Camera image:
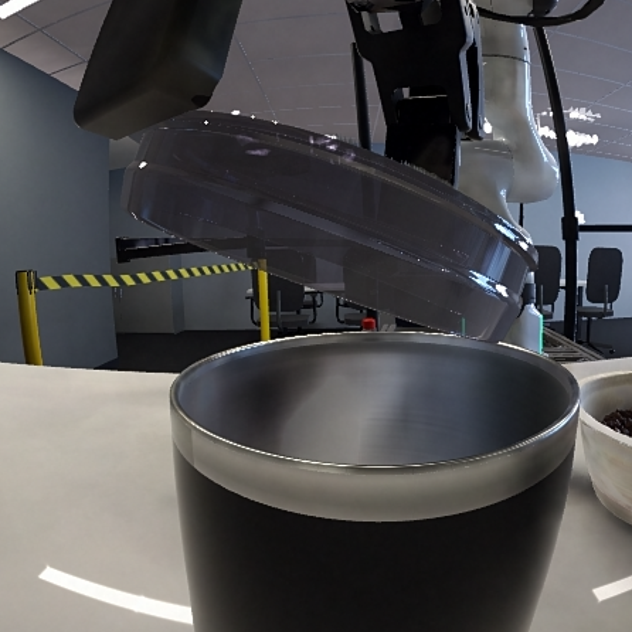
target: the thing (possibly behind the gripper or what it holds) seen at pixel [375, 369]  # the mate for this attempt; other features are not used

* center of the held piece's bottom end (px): (312, 266)
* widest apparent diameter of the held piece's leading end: 405 px
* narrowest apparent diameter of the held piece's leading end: 39 px
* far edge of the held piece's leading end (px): (324, 260)
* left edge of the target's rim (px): (191, 368)
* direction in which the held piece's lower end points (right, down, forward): [-0.33, 0.93, 0.19]
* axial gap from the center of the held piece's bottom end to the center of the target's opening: 20 mm
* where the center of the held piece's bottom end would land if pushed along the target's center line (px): (316, 371)
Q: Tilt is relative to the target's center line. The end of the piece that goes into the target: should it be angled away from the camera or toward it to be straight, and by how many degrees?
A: Toward the camera, 2.0°
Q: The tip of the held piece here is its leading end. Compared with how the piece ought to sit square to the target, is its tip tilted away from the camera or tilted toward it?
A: Away from the camera
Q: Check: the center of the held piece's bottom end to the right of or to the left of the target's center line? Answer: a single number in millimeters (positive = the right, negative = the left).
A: -12
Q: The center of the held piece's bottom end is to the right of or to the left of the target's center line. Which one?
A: left
